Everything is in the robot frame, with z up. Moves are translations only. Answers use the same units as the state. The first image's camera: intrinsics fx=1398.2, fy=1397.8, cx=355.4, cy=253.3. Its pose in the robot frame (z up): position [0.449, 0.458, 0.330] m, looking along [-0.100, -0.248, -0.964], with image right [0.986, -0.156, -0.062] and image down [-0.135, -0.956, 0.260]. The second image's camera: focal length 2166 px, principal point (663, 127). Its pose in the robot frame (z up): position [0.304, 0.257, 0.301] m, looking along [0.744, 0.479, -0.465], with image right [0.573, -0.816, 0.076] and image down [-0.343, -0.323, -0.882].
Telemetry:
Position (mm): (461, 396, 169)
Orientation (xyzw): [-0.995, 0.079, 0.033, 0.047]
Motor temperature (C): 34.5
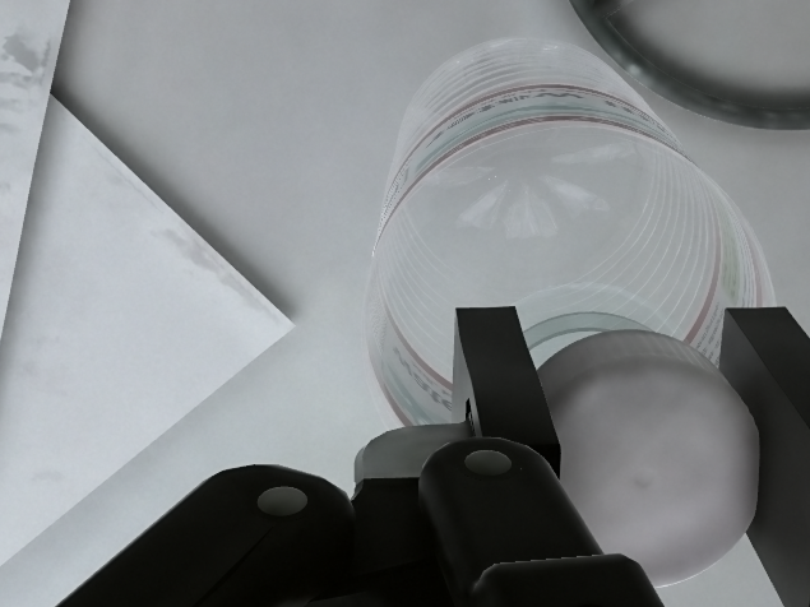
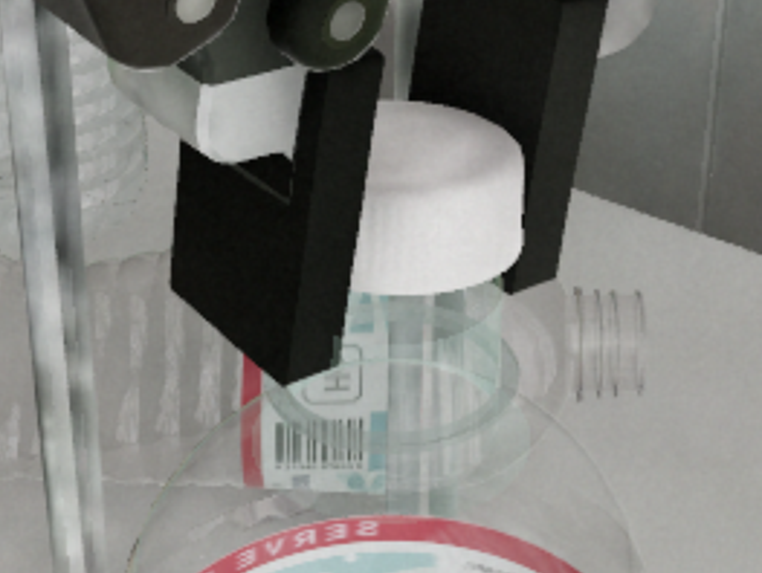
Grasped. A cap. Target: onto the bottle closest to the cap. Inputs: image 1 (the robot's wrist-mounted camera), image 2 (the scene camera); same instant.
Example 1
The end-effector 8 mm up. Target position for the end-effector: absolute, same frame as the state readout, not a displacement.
(461, 396, 177)
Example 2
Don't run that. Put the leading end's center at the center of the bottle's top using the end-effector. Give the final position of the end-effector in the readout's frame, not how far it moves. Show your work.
Now at (461, 396, 169)
Move by (-3, -3, -15)
x: 461 - 3 = 458
y: 396 - 3 = 393
z: 169 - 15 = 154
Answer: (458, 393, 154)
